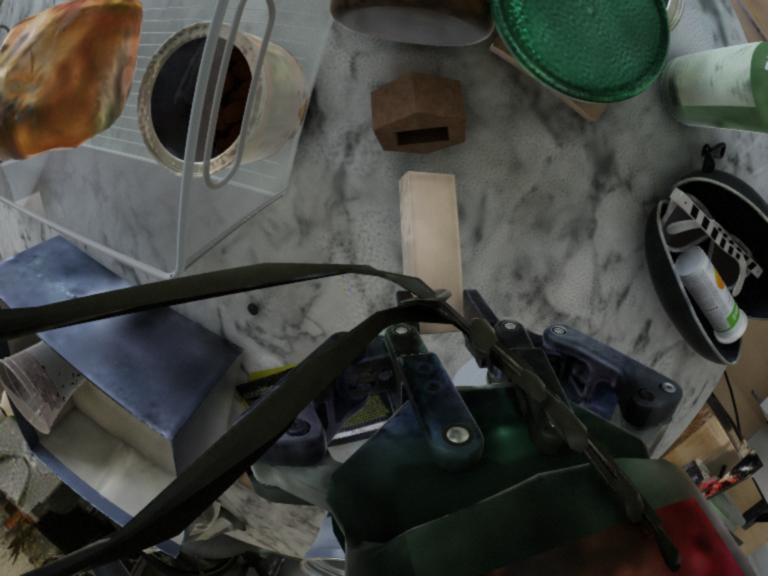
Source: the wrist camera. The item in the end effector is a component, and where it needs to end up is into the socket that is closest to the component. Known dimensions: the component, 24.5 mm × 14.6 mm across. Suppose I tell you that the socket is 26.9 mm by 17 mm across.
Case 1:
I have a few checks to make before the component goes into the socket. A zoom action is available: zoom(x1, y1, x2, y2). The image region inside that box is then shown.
zoom(250, 50, 540, 340)
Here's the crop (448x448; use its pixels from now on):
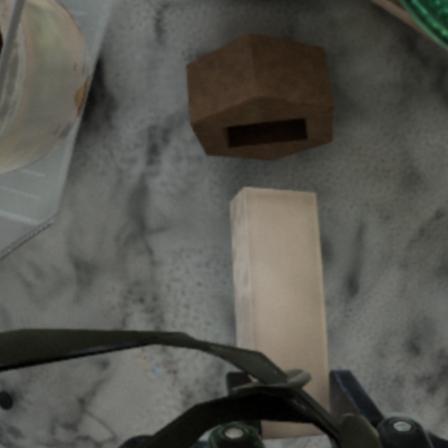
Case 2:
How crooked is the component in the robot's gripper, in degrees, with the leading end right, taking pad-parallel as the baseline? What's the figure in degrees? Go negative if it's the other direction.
-1
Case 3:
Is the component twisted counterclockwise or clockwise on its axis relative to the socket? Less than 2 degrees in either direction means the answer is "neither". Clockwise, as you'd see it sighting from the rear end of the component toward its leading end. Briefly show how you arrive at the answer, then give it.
Across its leading end, its midline runs from (235, 194) to (306, 199)
Matched to the socket, that would run from (234, 200) to (310, 194)
So it's rolled about 26° clockwise
=> Clockwise
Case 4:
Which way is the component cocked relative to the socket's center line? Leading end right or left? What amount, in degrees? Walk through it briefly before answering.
Leading end at (272, 196)
50 mm back along its center line: (282, 352)
If it were straight, that would be at (285, 352)
The difference has a component of 3.4 px left
At about 3.25 px/mm, that's 3.4 / 3.25 = 1.0 mm
Its rear end leans asin(1.0 / 50) = 1° that way, so its leading end points right
=> Right, 1 degree
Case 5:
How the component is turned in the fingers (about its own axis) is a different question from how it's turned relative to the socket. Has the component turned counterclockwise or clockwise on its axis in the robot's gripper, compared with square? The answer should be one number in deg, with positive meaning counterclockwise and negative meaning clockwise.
-13
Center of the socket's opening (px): (265, 133)
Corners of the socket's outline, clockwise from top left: (220, 127), (306, 117), (307, 139), (228, 148)
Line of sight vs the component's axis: 71 degrees
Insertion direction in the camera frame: [-0.07, -1.00, 0.02]
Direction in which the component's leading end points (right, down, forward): [-0.04, -1.00, 0.04]
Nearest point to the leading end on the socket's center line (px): (272, 193)
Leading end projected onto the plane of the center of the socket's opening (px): (265, 137)
